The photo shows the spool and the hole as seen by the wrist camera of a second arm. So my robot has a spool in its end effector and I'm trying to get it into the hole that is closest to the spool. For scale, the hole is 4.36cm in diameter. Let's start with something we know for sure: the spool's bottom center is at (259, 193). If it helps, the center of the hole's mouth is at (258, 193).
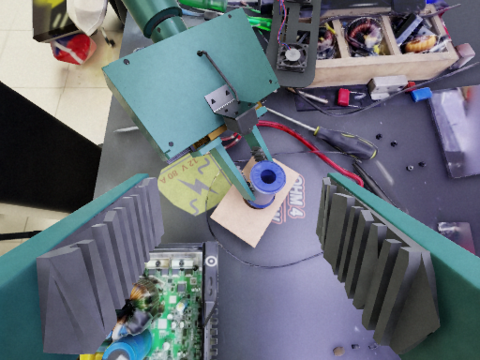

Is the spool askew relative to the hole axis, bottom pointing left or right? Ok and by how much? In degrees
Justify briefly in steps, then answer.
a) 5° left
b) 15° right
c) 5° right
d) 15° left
Bottom at (259, 193)
50 mm back along its center line: (268, 177)
If it were straight, that would be at (264, 184)
The difference has a component of 4.2 px right
At about 0.92 px/mm, that's 4.2 / 0.92 = 4.6 mm
Its top leans asin(4.6 / 50) = 5° that way, so its bottom points left
=> a
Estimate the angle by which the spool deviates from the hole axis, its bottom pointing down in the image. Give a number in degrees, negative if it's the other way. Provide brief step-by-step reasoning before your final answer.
Bottom at (259, 193)
50 mm back along its center line: (268, 177)
If it were straight, that would be at (264, 184)
The difference has a component of 6.8 px up in the image
At about 0.89 px/mm, that's 6.8 / 0.89 = 7.6 mm
Its top leans asin(7.6 / 50) = 9° that way, so its bottom points down in the image
=> 9
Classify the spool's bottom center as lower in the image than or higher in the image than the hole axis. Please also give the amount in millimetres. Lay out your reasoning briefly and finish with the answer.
Bottom at (259, 193), hole at (258, 193)
Gap along the axis ≈ 4.4 mm
Pushed straight in, it lands at (259, 194)
Its miss has a component of 1.3 px down in the image
Scale that way ≈ 0.74 px/mm
Offset = 1.3 / 0.74 = 1.8 mm
=> Lower, 1.8 mm
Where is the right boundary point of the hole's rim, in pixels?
(274, 193)
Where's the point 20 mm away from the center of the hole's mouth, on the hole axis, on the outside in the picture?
(259, 189)
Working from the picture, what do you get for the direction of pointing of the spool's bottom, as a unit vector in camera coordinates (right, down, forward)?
[-0.09, 0.41, 0.91]
